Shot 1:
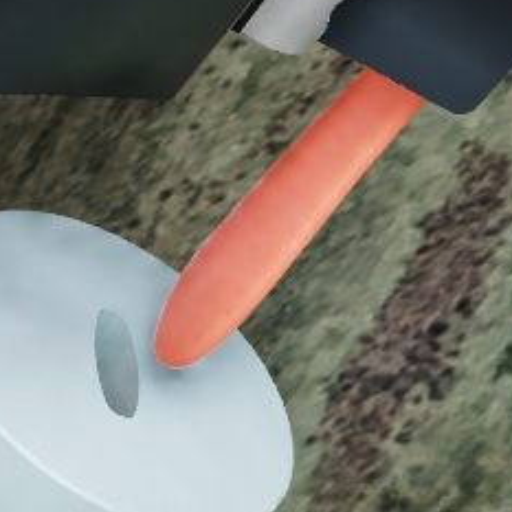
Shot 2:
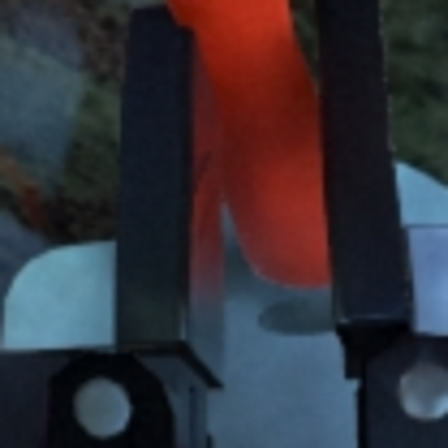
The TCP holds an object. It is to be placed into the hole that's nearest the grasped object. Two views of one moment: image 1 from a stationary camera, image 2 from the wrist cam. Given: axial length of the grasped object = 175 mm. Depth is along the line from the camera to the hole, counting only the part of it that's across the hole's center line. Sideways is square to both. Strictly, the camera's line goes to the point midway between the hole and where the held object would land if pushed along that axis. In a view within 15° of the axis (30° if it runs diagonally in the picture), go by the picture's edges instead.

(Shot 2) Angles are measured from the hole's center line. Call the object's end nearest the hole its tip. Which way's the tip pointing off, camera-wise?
Toward the camera.
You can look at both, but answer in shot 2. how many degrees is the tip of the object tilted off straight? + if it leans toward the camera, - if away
+2°
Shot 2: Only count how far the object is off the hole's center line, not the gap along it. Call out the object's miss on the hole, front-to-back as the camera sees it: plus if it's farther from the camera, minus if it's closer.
+5 mm
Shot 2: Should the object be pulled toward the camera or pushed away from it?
pulled
